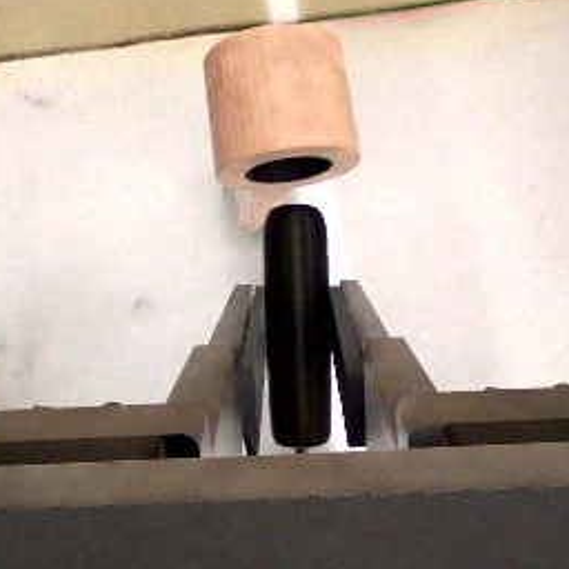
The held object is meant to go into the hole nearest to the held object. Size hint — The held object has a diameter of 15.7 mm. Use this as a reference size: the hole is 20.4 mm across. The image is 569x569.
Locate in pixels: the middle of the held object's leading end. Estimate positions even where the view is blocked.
(294, 207)
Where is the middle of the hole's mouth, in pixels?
(289, 170)
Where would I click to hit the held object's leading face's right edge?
(321, 206)
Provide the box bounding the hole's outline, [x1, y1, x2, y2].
[247, 157, 330, 182]
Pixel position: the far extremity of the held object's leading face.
(294, 212)
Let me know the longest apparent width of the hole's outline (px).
83 px
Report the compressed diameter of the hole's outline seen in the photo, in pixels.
23 px
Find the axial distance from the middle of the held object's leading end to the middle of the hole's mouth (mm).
9.4 mm
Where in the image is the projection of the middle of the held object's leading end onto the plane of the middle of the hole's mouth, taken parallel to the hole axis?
(288, 170)
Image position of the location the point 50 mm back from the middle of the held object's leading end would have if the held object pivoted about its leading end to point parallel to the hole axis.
(326, 426)
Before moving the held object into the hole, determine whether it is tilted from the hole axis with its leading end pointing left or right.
right
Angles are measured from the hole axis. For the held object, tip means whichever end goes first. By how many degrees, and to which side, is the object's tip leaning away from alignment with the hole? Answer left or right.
6.4 degrees, right
